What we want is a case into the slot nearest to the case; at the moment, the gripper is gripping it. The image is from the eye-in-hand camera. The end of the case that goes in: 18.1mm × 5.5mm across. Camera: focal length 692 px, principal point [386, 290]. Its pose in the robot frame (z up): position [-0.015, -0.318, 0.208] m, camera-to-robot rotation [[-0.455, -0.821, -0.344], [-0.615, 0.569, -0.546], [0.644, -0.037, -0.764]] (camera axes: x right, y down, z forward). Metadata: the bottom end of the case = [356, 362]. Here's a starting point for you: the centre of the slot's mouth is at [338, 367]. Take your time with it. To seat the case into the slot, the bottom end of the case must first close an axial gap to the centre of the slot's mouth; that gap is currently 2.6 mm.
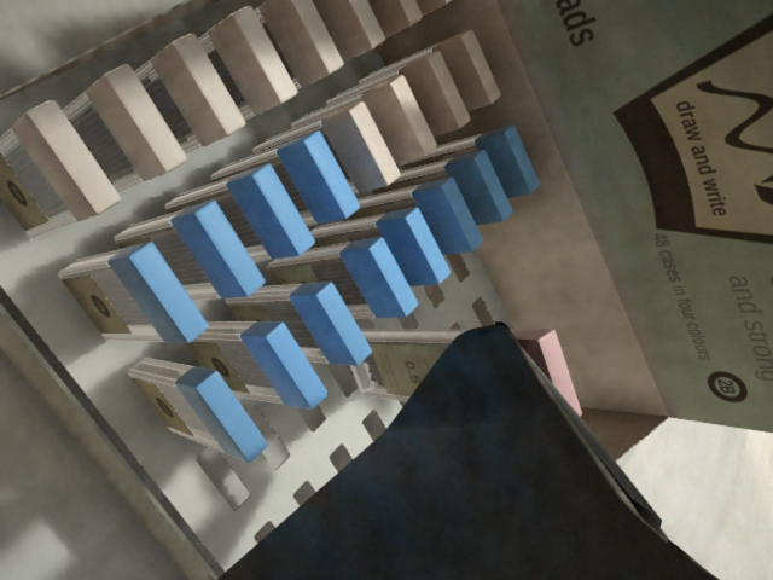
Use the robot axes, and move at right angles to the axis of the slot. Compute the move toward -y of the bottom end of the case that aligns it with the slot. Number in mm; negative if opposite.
-4
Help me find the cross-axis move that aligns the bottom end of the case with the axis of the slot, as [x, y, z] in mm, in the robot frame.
[1.6, 4.2, 0.0]
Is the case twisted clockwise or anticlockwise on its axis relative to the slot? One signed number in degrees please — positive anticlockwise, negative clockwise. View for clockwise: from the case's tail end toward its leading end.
-13
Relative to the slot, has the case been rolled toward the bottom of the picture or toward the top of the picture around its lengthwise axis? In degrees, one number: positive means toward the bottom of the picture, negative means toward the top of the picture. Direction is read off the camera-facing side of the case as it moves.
-13
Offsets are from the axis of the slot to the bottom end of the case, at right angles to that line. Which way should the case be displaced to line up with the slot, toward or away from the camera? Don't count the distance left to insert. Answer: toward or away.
toward
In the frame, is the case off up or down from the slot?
up
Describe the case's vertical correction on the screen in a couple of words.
Move it down
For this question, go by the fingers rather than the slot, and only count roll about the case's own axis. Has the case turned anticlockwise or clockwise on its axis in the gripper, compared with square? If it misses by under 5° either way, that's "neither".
Clockwise
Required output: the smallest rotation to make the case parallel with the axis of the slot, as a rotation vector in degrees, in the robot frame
[5, -4, 0]
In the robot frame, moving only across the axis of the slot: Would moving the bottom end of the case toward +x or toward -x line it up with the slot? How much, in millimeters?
2 mm +x
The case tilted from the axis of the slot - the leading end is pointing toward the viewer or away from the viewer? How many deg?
6° away
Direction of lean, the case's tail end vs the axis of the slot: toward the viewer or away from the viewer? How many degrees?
6° toward
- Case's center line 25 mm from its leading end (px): [409, 366]
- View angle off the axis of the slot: 36°
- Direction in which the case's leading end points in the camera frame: [-0.56, 0.05, 0.83]
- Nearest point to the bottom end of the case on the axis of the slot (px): [344, 367]
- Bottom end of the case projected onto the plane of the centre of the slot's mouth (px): [350, 362]
